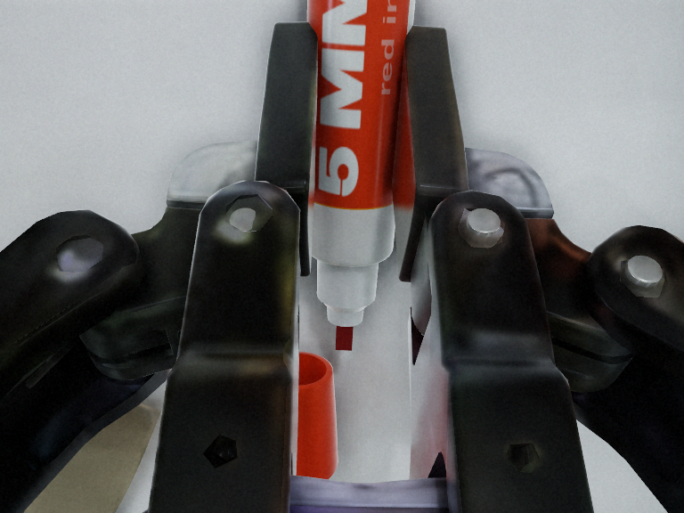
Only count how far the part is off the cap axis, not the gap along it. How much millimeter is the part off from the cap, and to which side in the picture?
9.2 mm to the right
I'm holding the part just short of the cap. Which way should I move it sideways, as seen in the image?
Left.
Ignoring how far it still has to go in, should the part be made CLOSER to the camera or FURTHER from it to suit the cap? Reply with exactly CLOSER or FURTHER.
FURTHER
